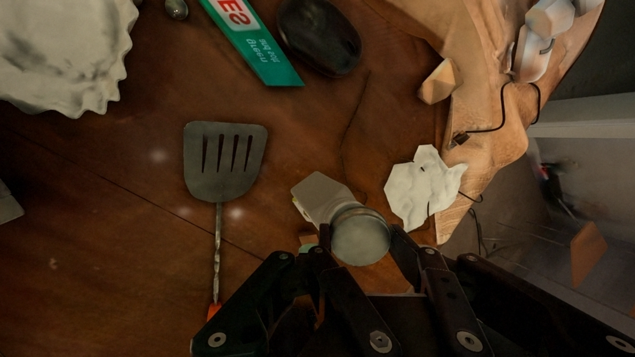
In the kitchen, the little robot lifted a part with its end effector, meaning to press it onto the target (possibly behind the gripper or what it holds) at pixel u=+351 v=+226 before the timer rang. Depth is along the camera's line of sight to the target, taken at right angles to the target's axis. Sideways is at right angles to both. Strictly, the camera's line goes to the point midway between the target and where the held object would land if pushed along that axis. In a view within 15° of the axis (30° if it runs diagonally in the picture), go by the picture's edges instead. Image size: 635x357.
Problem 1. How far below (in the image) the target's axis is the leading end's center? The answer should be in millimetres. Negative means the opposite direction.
0
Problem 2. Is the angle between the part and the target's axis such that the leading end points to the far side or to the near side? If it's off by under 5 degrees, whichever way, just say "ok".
Far side
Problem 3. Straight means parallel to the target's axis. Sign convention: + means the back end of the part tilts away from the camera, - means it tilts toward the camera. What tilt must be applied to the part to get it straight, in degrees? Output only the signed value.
+10
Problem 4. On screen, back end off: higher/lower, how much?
Lower, 19°
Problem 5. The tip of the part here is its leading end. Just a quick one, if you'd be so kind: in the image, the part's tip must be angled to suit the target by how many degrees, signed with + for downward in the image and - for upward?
+19°
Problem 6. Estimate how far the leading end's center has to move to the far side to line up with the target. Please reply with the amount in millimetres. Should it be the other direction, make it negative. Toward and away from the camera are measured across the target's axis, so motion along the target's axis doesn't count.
0
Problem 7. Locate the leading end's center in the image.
(358, 232)
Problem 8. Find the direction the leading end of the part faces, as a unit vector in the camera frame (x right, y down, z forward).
[0.01, -0.32, 0.95]
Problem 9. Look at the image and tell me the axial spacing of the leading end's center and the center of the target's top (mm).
12
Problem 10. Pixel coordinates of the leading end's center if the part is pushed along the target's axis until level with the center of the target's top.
(350, 226)
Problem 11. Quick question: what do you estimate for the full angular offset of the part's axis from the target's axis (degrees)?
21
